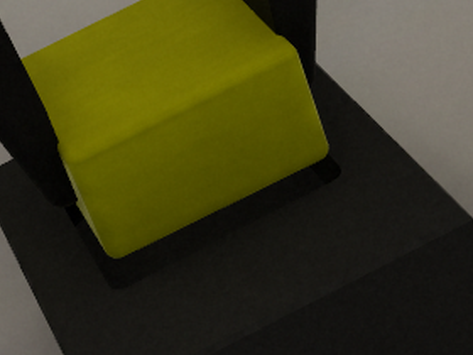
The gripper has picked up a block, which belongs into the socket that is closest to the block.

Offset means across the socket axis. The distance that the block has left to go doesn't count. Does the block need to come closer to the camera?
No.
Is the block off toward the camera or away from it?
toward
